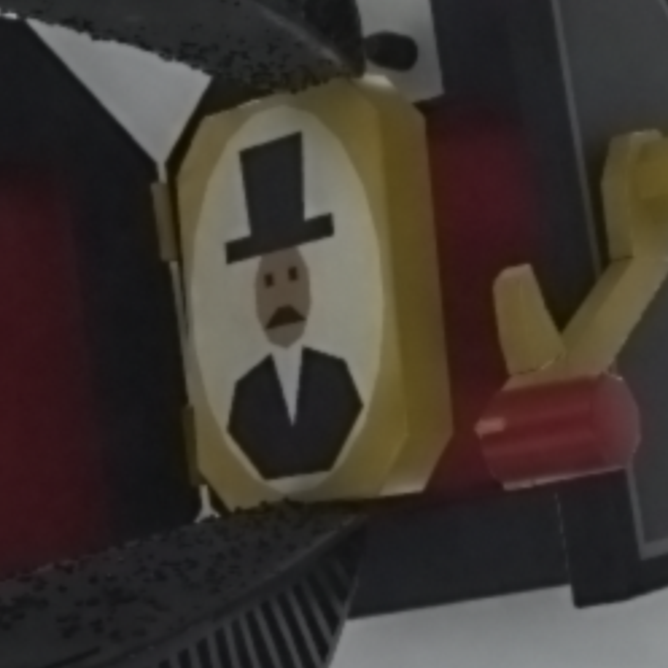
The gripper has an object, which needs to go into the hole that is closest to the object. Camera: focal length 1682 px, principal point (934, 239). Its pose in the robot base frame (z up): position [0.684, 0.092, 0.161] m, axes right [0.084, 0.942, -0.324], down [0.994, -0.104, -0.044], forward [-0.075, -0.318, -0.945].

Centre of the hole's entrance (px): (419, 309)
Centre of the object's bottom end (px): (333, 297)
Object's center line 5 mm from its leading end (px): (297, 297)
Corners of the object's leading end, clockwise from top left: (221, 133), (422, 65), (461, 485), (251, 514)
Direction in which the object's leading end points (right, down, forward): [0.54, 0.03, 0.84]
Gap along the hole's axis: 18.9 mm
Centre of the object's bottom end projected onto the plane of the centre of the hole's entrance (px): (430, 299)
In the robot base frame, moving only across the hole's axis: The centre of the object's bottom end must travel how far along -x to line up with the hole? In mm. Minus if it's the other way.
-1.1
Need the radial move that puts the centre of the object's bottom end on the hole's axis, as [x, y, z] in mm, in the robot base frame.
[1.1, -1.8, 0.0]
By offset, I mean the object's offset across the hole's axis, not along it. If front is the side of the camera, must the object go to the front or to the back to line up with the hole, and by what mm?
To the back, 1.7 mm.
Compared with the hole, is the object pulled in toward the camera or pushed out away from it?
Pulled in
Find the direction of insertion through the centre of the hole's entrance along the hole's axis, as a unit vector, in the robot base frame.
[0.00, 0.00, -1.00]
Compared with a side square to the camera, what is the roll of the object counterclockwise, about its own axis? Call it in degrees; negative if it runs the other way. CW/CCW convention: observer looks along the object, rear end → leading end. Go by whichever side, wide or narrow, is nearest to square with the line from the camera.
+9
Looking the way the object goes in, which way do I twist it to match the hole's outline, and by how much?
Counterclockwise, 2°
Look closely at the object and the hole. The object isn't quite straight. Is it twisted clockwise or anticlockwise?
clockwise
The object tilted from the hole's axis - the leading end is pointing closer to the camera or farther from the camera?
Closer
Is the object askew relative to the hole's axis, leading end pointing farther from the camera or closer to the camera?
Closer
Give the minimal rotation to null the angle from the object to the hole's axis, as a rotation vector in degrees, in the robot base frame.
[-14, 1, 0]
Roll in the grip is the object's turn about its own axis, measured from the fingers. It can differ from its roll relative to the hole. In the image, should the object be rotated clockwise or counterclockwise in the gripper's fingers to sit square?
clockwise
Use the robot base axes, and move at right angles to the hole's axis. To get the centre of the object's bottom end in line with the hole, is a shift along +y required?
No
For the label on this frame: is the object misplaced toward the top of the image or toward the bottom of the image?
Top
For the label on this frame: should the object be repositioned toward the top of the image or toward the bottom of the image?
Bottom
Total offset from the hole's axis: 2.1 mm
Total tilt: 14°
